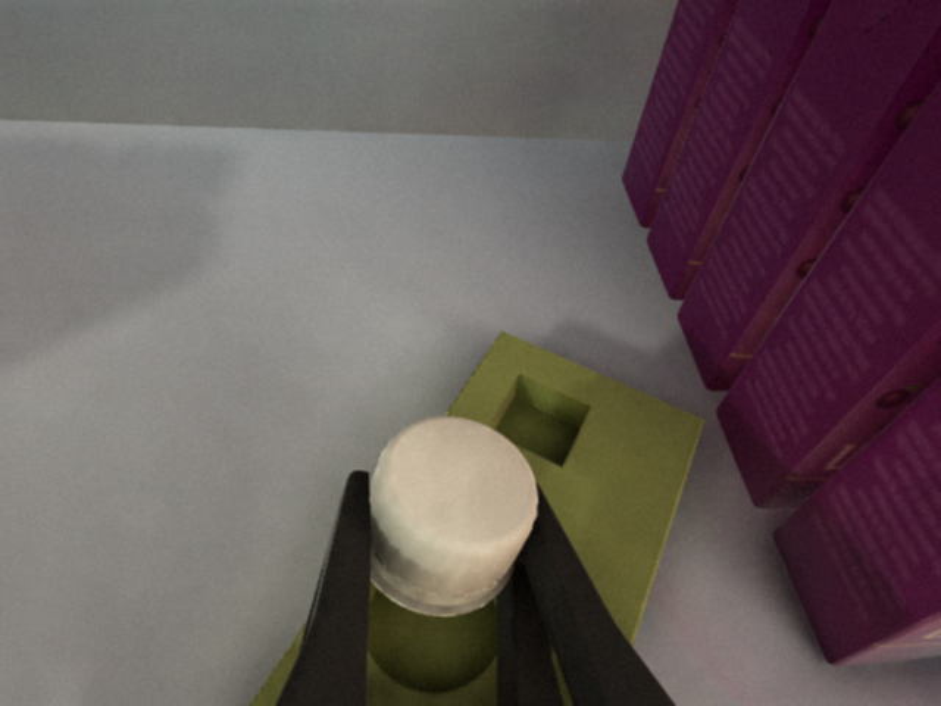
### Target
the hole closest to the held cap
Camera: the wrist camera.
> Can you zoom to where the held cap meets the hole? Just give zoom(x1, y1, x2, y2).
zoom(270, 276, 700, 706)
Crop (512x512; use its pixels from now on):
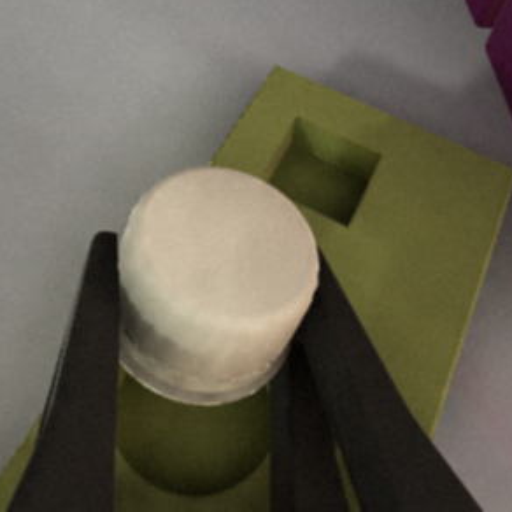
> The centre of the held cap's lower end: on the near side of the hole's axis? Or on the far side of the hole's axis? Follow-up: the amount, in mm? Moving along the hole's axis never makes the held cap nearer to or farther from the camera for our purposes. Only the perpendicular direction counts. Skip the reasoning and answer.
4.6 mm to the far side
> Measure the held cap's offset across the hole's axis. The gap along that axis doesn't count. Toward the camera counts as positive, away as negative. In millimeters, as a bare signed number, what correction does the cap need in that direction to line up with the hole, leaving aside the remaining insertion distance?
4.6
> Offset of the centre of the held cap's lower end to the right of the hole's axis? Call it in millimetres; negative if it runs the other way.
-1.8
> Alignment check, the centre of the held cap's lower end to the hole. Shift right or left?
right
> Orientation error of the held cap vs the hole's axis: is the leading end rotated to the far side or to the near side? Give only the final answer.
near side
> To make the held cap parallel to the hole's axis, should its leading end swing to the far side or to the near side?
far side
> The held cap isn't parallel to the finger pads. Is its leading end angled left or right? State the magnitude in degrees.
0 deg
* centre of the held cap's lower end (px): (196,310)
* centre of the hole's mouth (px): (195,399)
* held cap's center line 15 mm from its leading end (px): (220,258)
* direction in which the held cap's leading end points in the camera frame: [-0.28, 0.72, 0.64]
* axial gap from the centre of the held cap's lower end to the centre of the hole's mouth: 30.6 mm
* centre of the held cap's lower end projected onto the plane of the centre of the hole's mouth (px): (189,374)
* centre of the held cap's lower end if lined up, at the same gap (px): (204,338)
